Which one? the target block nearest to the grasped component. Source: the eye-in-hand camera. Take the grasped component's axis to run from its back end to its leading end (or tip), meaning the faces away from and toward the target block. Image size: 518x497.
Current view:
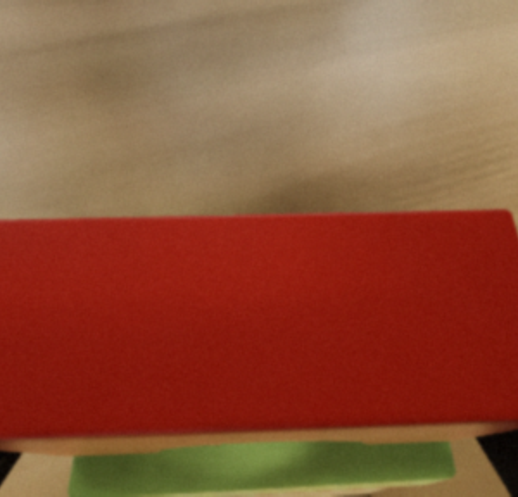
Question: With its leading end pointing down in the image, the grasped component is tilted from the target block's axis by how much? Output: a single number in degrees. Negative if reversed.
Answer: -4.8
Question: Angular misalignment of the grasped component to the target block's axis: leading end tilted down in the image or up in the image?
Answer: up
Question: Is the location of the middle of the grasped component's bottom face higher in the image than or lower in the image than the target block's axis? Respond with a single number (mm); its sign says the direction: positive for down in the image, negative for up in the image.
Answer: -2.2
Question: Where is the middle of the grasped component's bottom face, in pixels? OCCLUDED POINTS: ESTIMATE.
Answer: (261, 368)
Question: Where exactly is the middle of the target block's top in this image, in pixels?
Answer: (262, 388)
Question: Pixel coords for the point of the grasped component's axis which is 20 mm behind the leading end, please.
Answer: (259, 335)
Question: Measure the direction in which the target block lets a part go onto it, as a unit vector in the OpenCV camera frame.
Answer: [-0.02, 0.51, 0.86]
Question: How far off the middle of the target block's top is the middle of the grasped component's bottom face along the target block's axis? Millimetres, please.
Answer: Hard to tell from nearly end-on: about 0 to 6 mm. A look from the side would help.
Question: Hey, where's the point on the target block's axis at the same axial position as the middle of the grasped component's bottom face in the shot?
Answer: (262, 382)
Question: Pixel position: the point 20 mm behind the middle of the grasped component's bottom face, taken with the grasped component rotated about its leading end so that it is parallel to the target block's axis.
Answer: (259, 322)
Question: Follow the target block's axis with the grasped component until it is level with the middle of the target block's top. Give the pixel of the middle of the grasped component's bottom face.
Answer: (261, 375)
